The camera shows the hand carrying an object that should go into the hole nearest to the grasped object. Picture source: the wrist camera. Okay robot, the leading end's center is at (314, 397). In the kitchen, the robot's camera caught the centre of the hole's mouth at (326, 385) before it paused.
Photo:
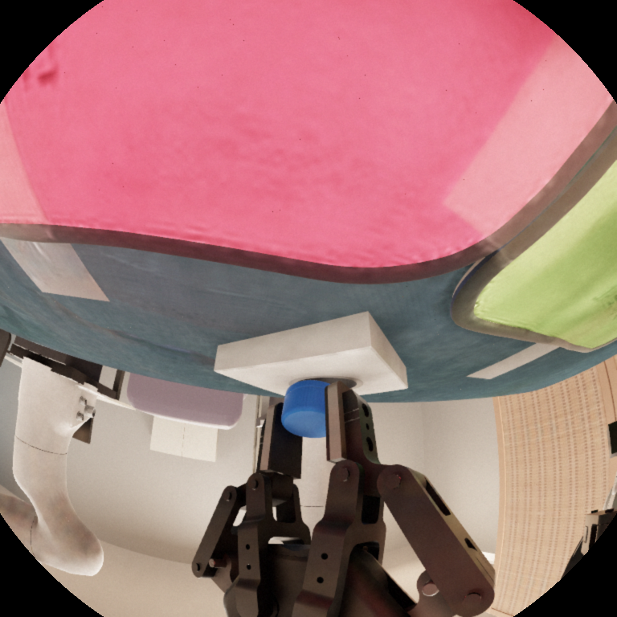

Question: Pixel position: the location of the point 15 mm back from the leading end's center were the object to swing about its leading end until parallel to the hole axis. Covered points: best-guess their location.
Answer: (313, 426)

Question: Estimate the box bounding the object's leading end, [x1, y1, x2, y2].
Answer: [285, 379, 343, 413]

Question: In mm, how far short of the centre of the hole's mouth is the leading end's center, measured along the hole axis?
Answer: 7 mm

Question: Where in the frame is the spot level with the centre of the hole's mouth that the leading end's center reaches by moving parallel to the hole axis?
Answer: (314, 384)

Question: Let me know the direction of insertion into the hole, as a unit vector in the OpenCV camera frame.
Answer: [0.02, -0.87, 0.50]

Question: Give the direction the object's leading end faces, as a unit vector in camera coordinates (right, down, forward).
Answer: [0.11, -0.54, 0.83]

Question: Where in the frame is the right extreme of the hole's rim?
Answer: (356, 384)

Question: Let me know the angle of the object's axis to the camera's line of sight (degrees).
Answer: 53°

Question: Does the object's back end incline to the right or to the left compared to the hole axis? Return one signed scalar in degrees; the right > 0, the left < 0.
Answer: -4

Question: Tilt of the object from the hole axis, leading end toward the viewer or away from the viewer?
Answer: away

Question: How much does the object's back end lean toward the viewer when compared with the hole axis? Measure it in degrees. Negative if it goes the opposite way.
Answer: +27

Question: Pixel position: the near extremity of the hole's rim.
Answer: (326, 377)

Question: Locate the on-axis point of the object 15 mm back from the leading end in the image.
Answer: (311, 421)

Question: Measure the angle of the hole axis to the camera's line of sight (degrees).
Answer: 77°

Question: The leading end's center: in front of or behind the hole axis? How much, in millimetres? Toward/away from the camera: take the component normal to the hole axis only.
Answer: Unclear from this view: probably between 8 mm in front and 2 mm behind. A closer look or another angle would help.
